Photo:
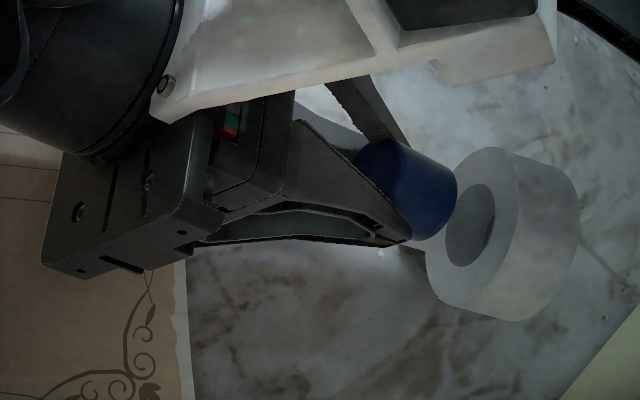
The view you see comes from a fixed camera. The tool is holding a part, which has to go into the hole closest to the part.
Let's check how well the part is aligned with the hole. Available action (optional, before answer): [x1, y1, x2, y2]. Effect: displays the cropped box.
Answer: [330, 100, 530, 300]
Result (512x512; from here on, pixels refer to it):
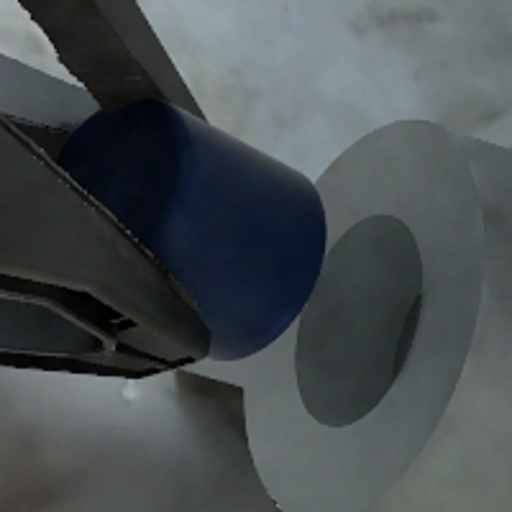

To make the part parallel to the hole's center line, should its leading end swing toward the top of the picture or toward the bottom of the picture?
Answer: Up

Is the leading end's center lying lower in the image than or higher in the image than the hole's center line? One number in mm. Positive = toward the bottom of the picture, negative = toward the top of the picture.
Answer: -2.8

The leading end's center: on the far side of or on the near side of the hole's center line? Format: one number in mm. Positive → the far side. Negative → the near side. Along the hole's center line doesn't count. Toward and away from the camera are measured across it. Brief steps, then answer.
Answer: Leading end at (248, 263), hole at (356, 320)
Gap along the axis ≈ 14.5 mm
Pushed straight in, it lands at (344, 293)
Its miss has a component of 19.8 px to the far side
Scale that way ≈ 4.12 px/mm
Offset = 19.8 / 4.12 = 4.8 mm
Answer: 4.8

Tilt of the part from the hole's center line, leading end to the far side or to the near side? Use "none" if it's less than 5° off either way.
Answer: Far side

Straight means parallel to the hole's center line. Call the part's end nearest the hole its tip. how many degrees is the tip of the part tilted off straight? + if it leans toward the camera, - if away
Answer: -13°
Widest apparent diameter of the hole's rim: 220 px
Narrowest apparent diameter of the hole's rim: 115 px
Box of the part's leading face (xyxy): [172, 165, 328, 362]
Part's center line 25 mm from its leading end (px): (105, 192)
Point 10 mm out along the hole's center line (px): (289, 299)
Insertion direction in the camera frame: [0.88, 0.26, 0.39]
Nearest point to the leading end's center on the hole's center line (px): (259, 290)
